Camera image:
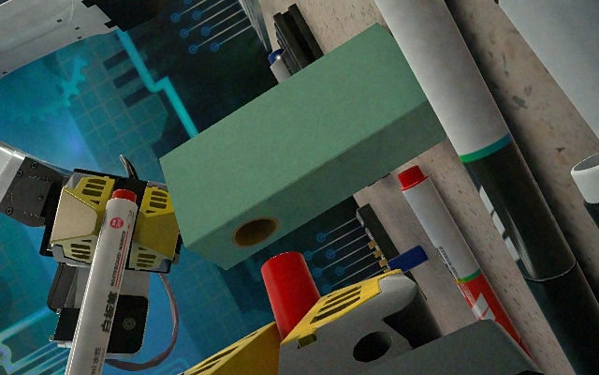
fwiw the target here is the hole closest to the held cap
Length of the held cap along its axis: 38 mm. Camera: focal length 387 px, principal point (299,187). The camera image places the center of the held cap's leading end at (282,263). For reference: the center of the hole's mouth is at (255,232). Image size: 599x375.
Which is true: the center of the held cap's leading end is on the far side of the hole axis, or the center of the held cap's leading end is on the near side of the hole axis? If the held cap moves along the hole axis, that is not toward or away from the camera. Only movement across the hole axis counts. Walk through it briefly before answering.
Leading end at (282,263), hole at (255,232)
Gap along the axis ≈ 21.3 mm
Pushed straight in, it lands at (261,216)
Its miss has a component of 12.2 px to the near side
Scale that way ≈ 1.35 px/mm
Offset = 12.2 / 1.35 = 9.0 mm
=> near side

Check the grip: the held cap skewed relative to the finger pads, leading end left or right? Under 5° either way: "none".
none
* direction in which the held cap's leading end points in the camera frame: [-0.33, -0.75, 0.57]
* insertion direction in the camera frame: [-0.40, -0.73, 0.55]
